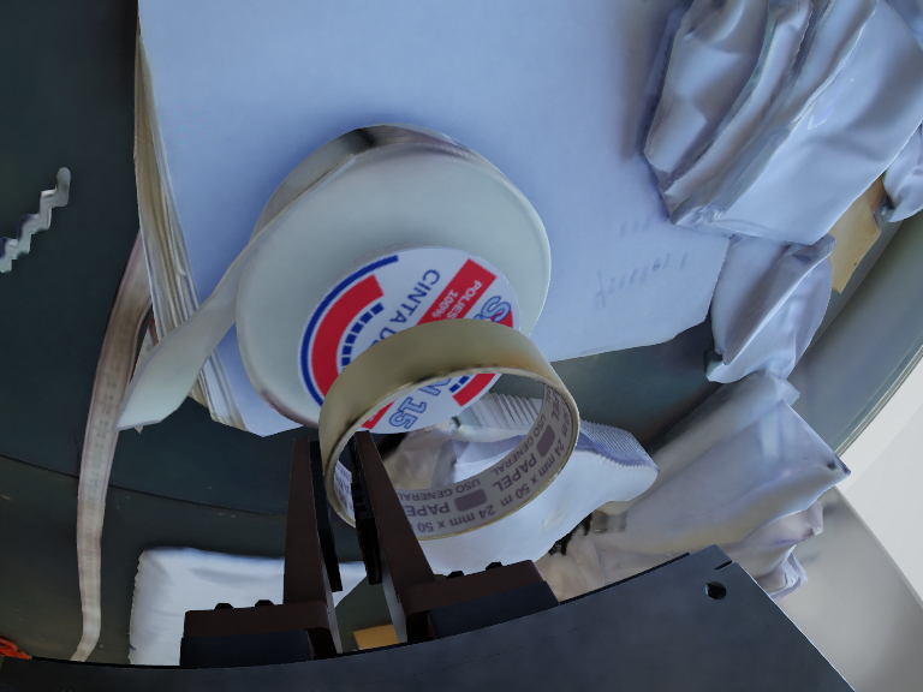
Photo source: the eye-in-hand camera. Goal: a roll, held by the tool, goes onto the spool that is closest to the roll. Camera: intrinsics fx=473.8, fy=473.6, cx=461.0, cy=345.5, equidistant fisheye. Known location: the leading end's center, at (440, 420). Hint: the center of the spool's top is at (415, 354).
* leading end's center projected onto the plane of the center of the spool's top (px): (421, 379)
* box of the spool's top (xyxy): [295, 247, 521, 435]
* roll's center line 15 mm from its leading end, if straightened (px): (456, 454)
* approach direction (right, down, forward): [-0.35, -0.62, 0.70]
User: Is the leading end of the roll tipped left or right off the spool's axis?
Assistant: right
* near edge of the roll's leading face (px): (400, 329)
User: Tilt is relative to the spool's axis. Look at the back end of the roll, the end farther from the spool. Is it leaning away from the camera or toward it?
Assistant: Toward it
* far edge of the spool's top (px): (445, 421)
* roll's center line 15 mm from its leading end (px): (452, 453)
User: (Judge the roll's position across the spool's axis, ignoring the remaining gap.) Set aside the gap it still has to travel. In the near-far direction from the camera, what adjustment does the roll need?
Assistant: Move it nearer the camera.
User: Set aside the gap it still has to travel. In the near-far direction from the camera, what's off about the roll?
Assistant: It's too far from the camera.
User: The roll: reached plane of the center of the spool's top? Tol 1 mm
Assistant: no
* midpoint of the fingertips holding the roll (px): (336, 471)
